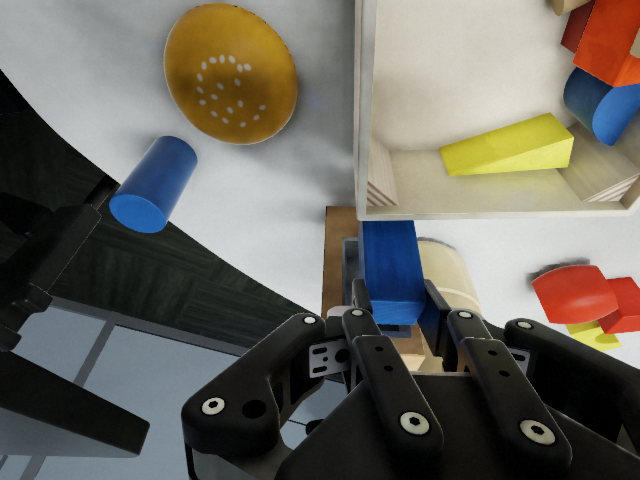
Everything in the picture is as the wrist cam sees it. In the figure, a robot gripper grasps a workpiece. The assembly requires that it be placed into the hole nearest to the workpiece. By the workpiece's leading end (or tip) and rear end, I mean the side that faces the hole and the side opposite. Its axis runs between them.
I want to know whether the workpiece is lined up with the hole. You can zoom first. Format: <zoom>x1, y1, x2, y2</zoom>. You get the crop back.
<zoom>260, 230, 450, 420</zoom>
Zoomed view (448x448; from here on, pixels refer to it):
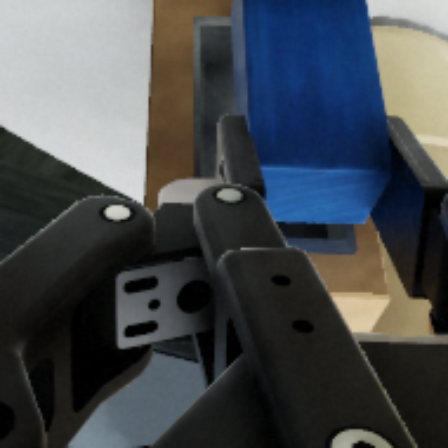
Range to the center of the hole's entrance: 19.6 cm
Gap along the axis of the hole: 4.2 mm
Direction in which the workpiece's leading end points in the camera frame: [0.02, 0.58, 0.81]
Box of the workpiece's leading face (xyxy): [230, 12, 365, 226]

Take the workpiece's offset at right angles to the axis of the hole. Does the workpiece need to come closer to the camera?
Yes.
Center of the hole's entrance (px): (265, 119)

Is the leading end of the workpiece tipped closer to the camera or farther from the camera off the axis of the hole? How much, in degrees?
Farther, 7°

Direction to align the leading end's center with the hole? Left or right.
Left

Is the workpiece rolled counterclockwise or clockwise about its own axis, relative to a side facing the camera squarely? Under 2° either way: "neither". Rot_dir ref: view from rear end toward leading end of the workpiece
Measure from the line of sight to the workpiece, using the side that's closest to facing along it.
Counterclockwise
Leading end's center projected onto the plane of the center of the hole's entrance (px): (289, 118)
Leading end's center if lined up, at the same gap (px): (267, 110)
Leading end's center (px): (291, 108)
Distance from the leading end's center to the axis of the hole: 6.2 mm
